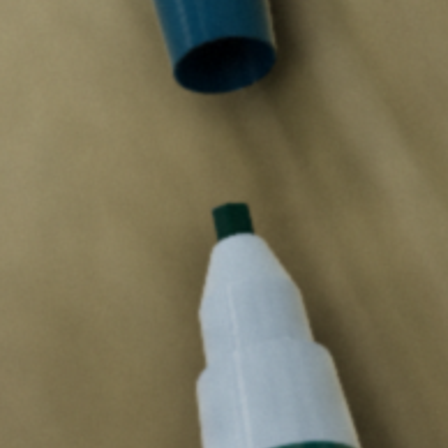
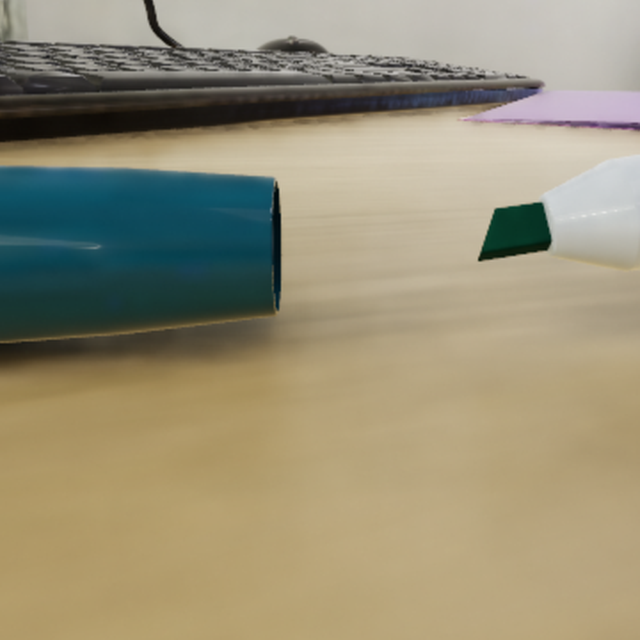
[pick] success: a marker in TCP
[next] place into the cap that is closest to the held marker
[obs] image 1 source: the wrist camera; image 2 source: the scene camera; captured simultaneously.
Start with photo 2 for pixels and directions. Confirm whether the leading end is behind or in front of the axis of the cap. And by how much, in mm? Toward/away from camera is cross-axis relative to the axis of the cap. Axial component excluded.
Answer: In front, 3.7 mm
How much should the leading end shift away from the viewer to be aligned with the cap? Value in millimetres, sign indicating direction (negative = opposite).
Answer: 3.7
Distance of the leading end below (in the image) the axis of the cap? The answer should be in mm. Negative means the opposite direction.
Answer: 0.5
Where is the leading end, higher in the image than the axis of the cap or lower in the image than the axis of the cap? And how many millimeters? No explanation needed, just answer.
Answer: Lower, 0.5 mm
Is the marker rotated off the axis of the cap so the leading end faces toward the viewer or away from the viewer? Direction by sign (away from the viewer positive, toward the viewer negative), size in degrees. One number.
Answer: 1
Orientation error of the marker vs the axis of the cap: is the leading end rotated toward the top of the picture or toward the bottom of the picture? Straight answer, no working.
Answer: Down
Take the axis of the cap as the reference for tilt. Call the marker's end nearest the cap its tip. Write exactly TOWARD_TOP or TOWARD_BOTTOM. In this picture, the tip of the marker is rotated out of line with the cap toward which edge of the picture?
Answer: TOWARD_BOTTOM
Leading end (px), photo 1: (225, 202)
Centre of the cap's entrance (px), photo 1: (225, 65)
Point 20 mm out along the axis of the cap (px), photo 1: (255, 198)
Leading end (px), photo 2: (475, 245)
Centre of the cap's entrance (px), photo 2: (277, 246)
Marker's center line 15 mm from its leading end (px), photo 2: (614, 224)
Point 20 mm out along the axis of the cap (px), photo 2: (474, 240)
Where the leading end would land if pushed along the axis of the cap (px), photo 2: (274, 251)
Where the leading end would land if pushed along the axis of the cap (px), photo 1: (197, 72)
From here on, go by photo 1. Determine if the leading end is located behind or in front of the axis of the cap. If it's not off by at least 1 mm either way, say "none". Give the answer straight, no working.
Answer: none
